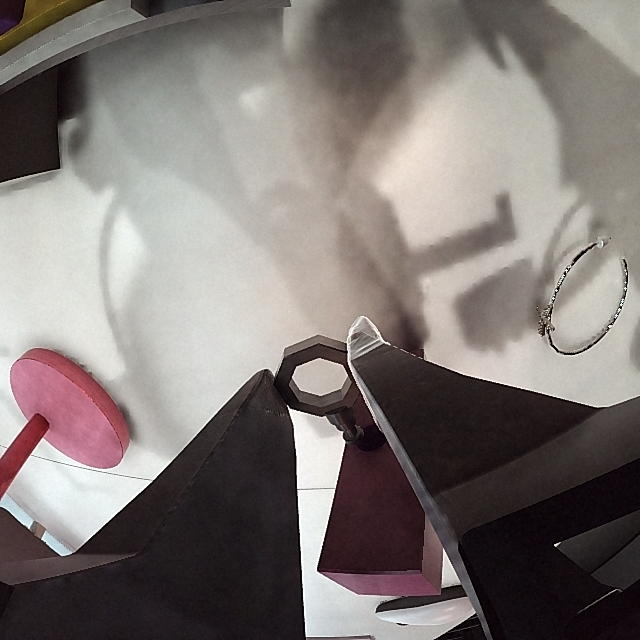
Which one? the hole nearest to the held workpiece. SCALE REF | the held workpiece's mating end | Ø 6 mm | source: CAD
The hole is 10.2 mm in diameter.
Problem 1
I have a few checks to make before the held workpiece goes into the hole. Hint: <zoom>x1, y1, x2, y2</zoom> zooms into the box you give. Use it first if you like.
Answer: <zoom>290, 380, 410, 500</zoom>
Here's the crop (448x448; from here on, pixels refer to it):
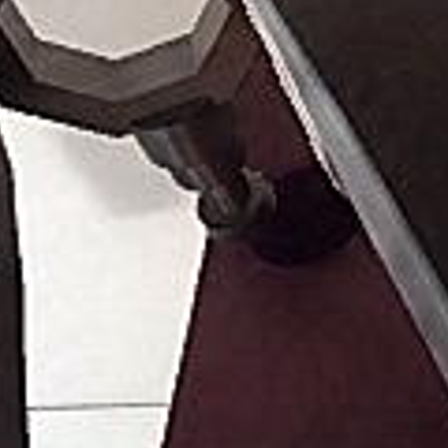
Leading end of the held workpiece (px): [251, 229]
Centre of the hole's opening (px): [305, 214]
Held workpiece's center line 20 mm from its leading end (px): [148, 56]
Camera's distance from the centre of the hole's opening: 10.0 cm
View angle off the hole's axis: 43°
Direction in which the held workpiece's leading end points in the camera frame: [0.41, 0.81, 0.42]
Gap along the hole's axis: 2 mm
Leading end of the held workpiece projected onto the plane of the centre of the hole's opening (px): [259, 243]
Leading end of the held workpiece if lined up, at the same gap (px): [297, 200]
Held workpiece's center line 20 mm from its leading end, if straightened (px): [144, 58]
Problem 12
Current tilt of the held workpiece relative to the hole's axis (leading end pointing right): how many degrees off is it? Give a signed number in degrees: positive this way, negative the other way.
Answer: -1
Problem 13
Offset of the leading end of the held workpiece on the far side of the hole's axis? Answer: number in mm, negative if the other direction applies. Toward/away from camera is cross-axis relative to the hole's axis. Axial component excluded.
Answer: 0
